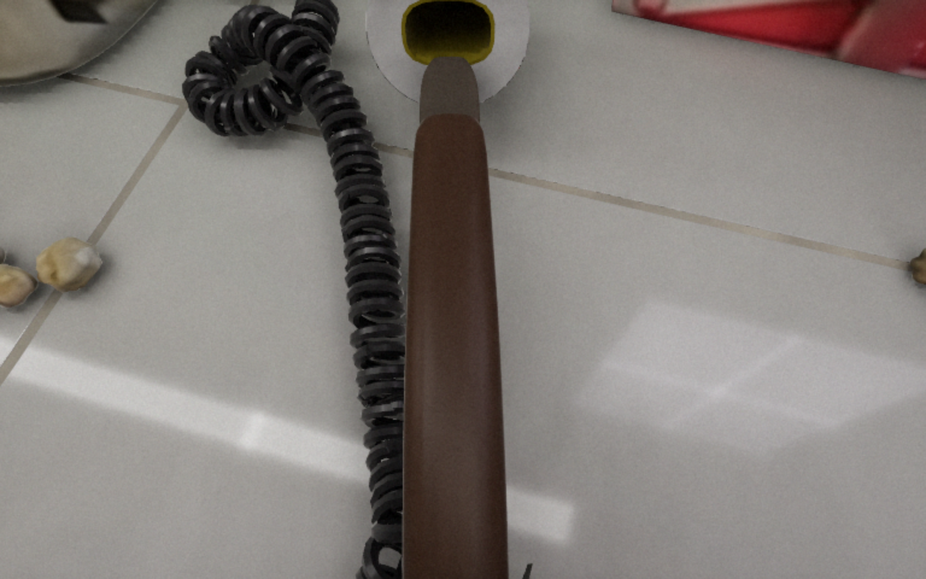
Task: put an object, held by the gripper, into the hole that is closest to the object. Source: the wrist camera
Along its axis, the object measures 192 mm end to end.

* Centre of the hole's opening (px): (448, 33)
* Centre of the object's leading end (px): (448, 58)
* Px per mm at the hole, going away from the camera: 3.9
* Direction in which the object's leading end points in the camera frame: [-0.02, -0.90, 0.43]
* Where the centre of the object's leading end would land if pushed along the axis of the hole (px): (449, 49)
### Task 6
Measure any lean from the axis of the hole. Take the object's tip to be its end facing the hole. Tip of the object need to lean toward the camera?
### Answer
No
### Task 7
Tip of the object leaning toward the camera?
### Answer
Yes
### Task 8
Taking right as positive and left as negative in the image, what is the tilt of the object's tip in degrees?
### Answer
-2.1°
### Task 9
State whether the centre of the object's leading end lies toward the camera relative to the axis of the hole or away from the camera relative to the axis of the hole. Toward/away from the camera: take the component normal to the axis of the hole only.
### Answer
Away
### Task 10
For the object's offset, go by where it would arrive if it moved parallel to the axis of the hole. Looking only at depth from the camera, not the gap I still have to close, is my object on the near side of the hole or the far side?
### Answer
It's on the far side.
